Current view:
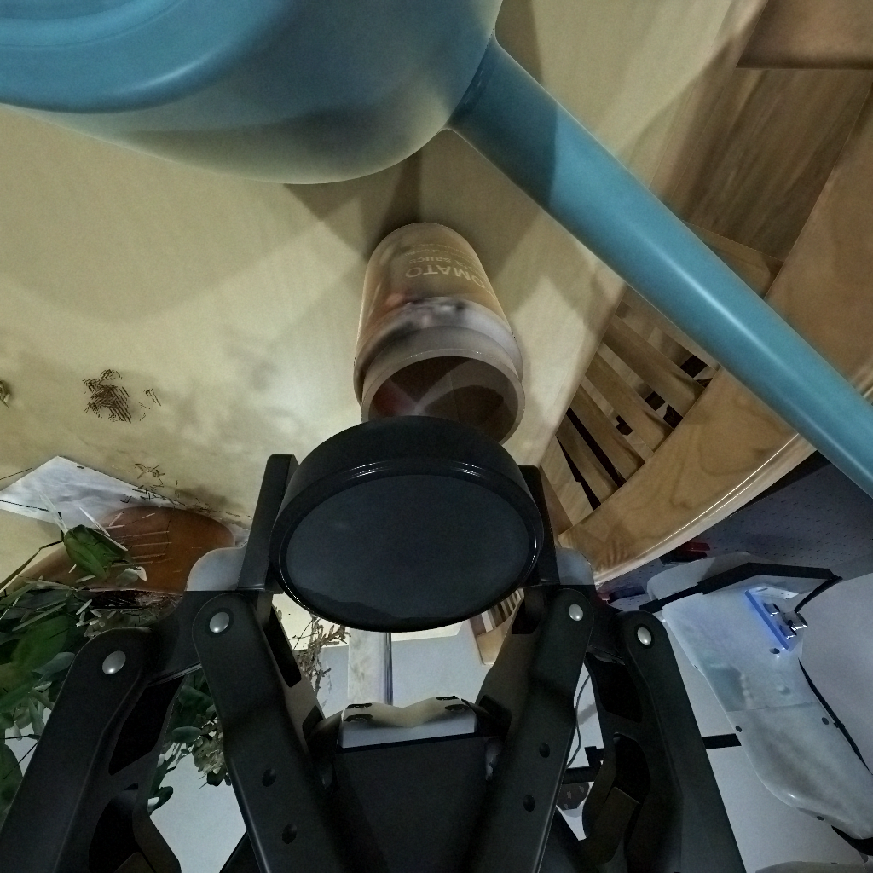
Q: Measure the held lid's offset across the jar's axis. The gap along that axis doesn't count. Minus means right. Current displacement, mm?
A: 15 mm
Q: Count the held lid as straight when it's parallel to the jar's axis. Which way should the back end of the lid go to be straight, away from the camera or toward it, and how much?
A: Away from the camera, 14 degrees.
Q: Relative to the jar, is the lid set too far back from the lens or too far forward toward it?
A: Too far forward toward the lens, 1 mm.
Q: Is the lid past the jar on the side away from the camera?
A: No
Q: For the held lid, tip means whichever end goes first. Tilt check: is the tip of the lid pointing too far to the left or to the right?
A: left
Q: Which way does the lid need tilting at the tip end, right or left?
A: Right
